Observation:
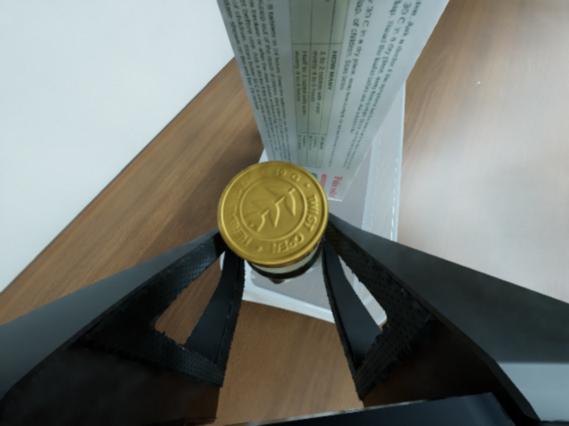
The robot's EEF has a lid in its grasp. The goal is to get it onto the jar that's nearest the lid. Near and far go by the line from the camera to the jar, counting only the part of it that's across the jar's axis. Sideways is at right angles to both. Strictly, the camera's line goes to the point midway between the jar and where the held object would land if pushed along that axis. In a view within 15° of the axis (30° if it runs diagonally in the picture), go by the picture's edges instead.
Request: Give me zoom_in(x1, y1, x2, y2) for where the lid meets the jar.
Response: zoom_in(200, 130, 400, 330)
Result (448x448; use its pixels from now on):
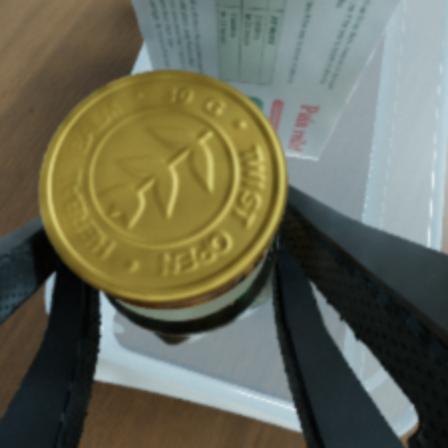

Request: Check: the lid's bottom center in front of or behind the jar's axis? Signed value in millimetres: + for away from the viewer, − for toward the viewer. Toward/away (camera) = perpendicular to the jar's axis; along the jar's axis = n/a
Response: 4

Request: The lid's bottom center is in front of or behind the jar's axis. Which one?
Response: Behind

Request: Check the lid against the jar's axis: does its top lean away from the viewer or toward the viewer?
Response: Toward

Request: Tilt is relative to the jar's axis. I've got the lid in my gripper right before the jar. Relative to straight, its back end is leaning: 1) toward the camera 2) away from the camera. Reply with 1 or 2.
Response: 1

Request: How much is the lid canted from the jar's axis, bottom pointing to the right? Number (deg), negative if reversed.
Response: -1
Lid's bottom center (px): (167, 193)
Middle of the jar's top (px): (176, 221)
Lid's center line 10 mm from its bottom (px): (161, 172)
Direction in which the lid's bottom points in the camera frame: [0.06, 0.34, 0.94]
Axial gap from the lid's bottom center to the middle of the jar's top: 5 mm
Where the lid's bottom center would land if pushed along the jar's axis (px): (171, 202)
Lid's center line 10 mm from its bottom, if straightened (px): (158, 170)
